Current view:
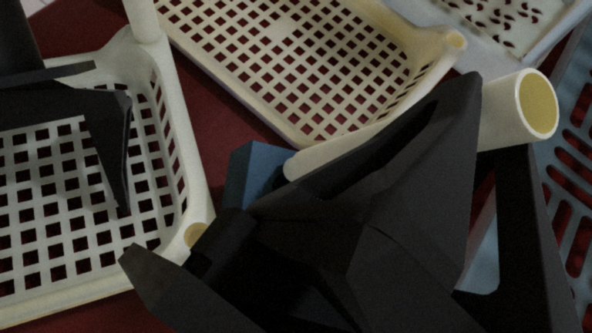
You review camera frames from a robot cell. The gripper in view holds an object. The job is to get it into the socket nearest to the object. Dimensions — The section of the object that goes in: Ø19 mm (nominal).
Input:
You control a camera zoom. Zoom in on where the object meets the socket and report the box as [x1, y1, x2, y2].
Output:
[240, 110, 360, 230]
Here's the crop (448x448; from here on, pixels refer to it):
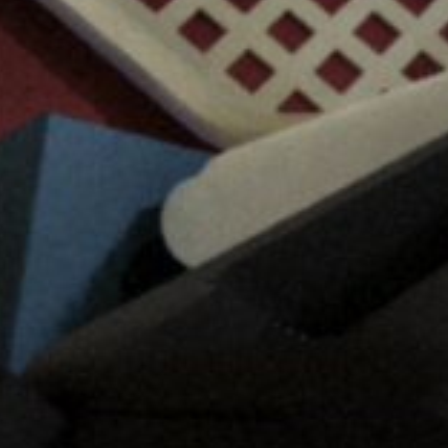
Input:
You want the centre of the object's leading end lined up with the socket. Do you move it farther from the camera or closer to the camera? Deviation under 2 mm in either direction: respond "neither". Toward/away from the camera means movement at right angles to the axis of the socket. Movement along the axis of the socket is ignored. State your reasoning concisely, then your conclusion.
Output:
Leading end at (203, 223), socket at (181, 297)
Gap along the axis ≈ 1.3 mm
Pushed straight in, it lands at (199, 225)
Its miss has a component of 35.0 px farther from the camera
Scale that way ≈ 5.61 px/mm
Offset = 35.0 / 5.61 = 6.2 mm
Final answer: closer
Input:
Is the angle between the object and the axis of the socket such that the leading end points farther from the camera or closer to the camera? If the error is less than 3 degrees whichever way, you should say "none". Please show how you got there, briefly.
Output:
If it were straight, the object would be seen about 28° from end-on
It's seen about 29° from end-on
Its back end leans 29 - 28 = 1° farther from the camera, so its leading end points closer to the camera
Final answer: none
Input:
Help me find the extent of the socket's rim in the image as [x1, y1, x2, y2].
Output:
[120, 231, 239, 364]
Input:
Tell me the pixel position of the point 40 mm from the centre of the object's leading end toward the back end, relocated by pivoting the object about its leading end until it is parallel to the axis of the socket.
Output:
(337, 184)
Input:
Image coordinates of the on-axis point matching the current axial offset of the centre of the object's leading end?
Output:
(184, 296)
